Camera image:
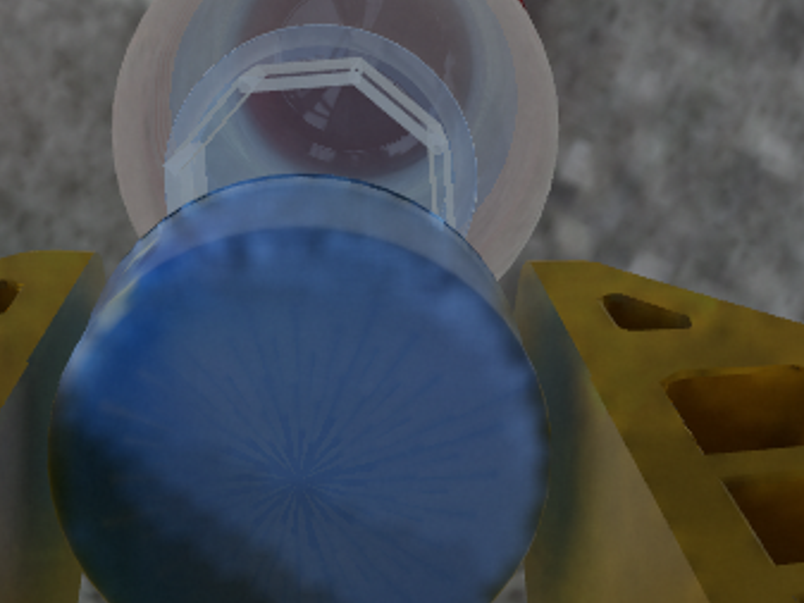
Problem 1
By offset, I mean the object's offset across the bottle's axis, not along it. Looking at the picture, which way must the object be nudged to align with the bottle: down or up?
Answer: Up

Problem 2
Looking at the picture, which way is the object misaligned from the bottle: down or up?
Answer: Down

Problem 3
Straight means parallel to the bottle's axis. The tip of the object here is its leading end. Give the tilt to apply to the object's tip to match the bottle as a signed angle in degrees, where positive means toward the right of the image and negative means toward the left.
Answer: +3°

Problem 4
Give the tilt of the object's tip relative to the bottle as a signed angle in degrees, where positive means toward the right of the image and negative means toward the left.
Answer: -3°

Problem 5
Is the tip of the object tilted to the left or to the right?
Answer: The tip is tilted to the left.
